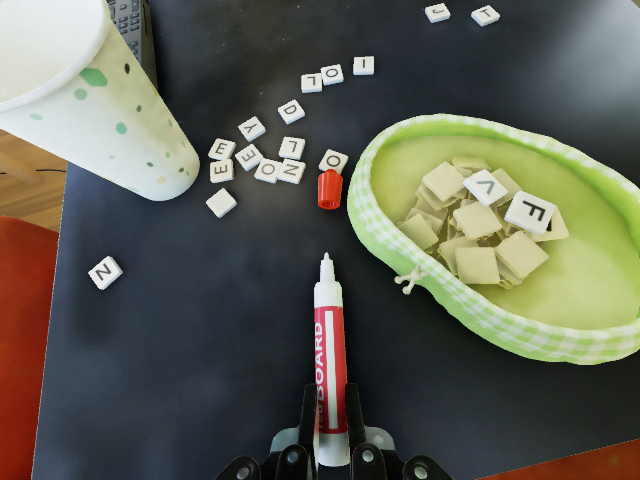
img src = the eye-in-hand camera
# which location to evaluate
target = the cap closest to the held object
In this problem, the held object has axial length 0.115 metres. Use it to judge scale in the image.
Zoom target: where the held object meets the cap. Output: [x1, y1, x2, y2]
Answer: [260, 160, 390, 290]
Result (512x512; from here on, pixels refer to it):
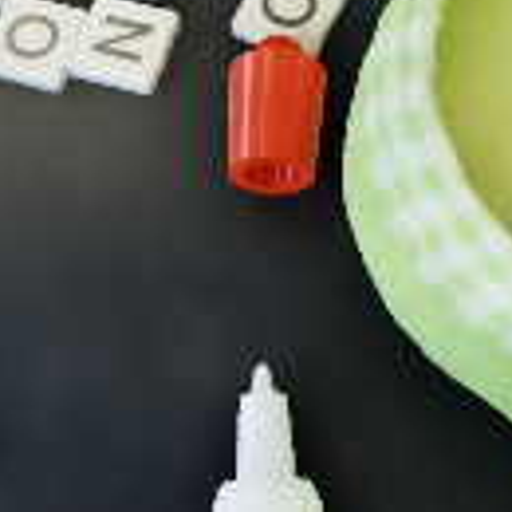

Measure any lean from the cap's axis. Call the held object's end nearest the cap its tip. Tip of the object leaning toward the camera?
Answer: No

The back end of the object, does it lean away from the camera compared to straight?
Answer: No

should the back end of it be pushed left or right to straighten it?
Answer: left

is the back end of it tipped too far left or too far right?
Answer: right

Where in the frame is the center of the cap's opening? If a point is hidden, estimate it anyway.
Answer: (271,176)

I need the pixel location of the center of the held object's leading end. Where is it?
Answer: (261,365)

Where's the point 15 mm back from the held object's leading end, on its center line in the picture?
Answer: (265,447)

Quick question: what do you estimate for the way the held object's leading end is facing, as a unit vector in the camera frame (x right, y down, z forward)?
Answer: [-0.03, -0.91, 0.42]

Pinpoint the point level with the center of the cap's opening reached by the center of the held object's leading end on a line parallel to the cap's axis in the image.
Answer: (273,177)
